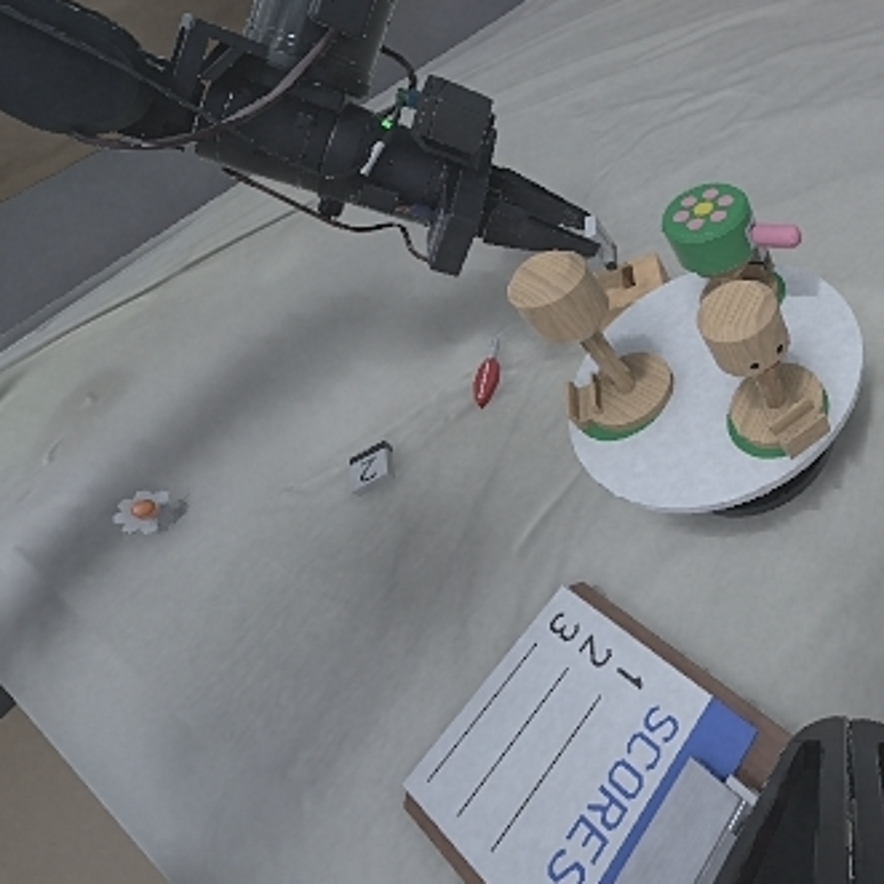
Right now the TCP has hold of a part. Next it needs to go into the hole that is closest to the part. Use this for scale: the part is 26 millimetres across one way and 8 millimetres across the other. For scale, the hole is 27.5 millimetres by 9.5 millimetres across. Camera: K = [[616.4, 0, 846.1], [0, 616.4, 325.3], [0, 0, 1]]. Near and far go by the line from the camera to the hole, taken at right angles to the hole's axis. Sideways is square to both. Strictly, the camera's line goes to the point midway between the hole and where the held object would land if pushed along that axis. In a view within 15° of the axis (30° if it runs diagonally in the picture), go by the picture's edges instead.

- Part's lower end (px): (613, 260)
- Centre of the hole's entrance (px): (628, 277)
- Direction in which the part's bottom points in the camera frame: [0.21, 0.63, 0.75]
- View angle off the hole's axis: 53 deg

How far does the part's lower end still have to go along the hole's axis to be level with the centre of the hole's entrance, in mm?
Unclear from this far: probably 5 to 59 mm. A closer look would settle it.
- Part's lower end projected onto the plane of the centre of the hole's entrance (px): (625, 280)

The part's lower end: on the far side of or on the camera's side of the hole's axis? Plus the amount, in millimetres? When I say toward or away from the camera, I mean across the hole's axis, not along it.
Can't tell exactly from this view: probably between 12.0 mm to the camera's side and 3.0 mm to the far side. A closer look or another angle would help.

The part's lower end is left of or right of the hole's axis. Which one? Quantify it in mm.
Left, 2.8 mm

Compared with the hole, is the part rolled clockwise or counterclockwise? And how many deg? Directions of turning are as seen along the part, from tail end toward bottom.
Hard to tell from this view: probably between 19 deg clockwise and 13 deg counterclockwise. I'd look again from closer, or from another side.

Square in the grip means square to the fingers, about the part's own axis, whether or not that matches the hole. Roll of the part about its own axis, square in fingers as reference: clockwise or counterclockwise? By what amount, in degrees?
Can't tell exactly from this view: probably between 10 deg clockwise and 22 deg counterclockwise. I'd look again from closer, or from another side.

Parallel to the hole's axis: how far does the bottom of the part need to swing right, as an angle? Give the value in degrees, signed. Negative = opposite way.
-3
